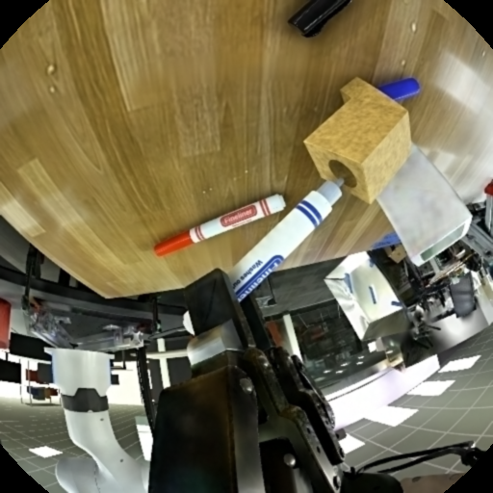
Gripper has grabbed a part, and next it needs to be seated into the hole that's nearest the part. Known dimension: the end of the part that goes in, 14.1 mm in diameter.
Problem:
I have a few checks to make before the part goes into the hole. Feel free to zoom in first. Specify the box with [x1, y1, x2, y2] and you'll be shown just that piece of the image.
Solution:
[250, 140, 390, 280]
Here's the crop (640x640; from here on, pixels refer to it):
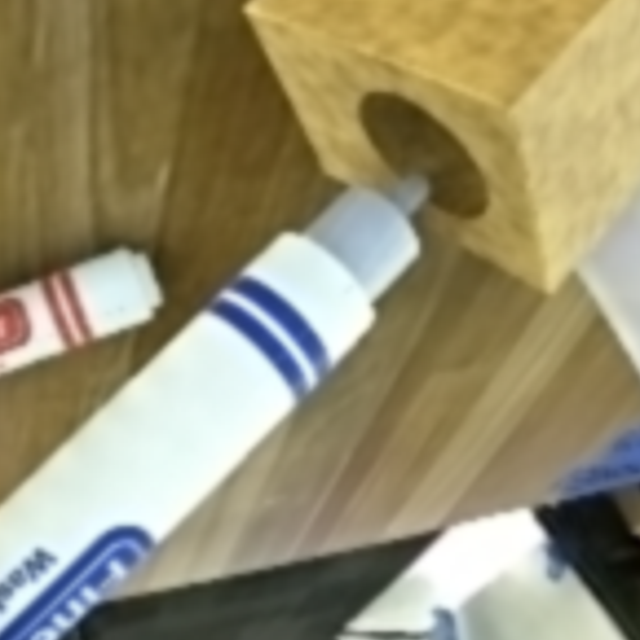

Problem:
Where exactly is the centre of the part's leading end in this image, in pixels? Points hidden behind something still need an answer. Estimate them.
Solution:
[423, 179]

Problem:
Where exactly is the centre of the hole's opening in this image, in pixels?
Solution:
[422, 155]

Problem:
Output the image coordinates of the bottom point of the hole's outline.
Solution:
[482, 215]

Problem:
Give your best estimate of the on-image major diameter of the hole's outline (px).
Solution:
168 px

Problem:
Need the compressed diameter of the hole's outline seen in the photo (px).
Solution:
69 px

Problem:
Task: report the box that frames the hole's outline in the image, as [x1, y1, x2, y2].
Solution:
[359, 91, 488, 218]

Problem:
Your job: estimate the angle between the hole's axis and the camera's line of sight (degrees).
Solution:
64°

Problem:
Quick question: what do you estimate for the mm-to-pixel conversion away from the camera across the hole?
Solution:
3.6

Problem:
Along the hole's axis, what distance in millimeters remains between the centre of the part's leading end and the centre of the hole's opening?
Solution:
2.1 mm

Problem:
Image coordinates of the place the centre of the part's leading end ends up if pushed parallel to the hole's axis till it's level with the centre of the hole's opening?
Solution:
[434, 168]

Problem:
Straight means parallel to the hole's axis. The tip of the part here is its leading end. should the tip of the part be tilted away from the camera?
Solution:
no

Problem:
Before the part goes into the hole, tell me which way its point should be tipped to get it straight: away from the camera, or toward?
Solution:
Toward

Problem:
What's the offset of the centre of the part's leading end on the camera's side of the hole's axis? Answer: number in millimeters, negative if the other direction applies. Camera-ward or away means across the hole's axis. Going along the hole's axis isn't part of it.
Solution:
-0.1

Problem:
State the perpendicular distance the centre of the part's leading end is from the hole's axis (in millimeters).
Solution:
2.0 mm
